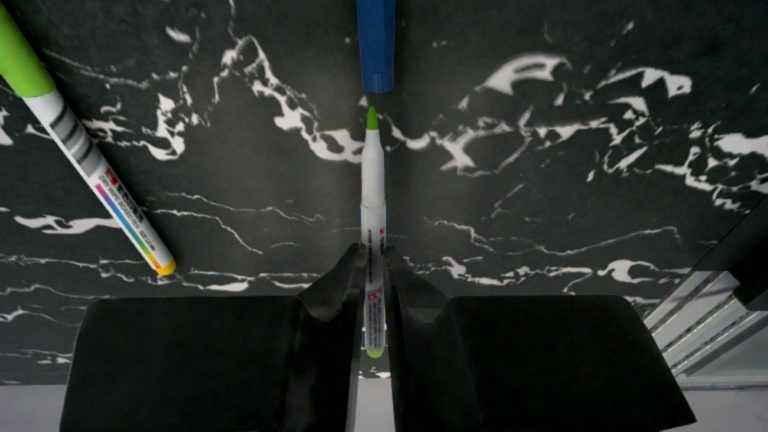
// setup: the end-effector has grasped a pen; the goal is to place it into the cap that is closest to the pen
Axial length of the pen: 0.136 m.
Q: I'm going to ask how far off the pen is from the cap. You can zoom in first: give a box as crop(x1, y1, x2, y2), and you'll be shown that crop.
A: crop(290, 70, 420, 200)
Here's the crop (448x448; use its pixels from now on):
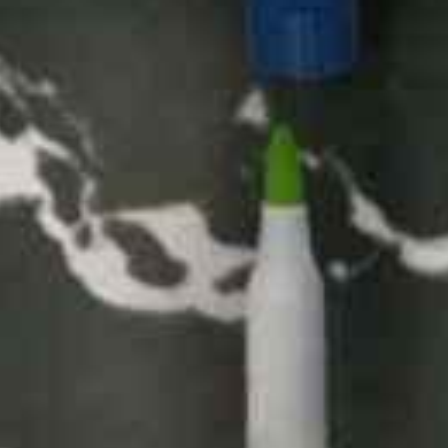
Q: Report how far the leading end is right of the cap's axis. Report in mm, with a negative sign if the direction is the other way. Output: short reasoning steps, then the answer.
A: Leading end at [283, 123], cap at [302, 57]
Gap along the axis ≈ 0.8 mm
Pushed straight in, it lands at [282, 115]
Its miss has a component of 21.0 px left
Scale that way ≈ 10.23 px/mm
Offset = 21.0 / 10.23 = 2.1 mm
Final answer: -2.1
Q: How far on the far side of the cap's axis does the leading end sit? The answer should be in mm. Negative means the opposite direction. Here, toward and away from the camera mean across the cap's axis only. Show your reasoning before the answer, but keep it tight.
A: Leading end at [283, 123], cap at [302, 57]
Gap along the axis ≈ 0.8 mm
Pushed straight in, it lands at [282, 115]
Its miss has a component of 57.1 px closer to the camera
Scale that way ≈ 4.22 px/mm
Offset = 57.1 / 4.22 = 13.5 mm
Final answer: -13.5
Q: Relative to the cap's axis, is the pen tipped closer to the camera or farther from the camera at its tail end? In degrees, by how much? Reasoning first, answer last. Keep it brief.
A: Leading end at [283, 123]
30 mm back along its center line: [286, 400]
If it were straight, that would be at [292, 380]
The difference has a component of 22.1 px closer to the camera
At about 5.51 px/mm, that's 22.1 / 5.51 = 4.0 mm
Its tail end leans asin(4.0 / 30) = 8° that way, so its leading end points farther from the camera
Final answer: closer, 8°
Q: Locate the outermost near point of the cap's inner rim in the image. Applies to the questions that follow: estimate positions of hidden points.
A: [303, 76]
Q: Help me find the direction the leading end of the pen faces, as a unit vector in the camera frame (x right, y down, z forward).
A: [0.01, -0.82, -0.58]
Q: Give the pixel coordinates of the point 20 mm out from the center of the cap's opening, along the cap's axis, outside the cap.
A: [306, 232]
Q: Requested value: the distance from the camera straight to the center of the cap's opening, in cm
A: 12.5 cm
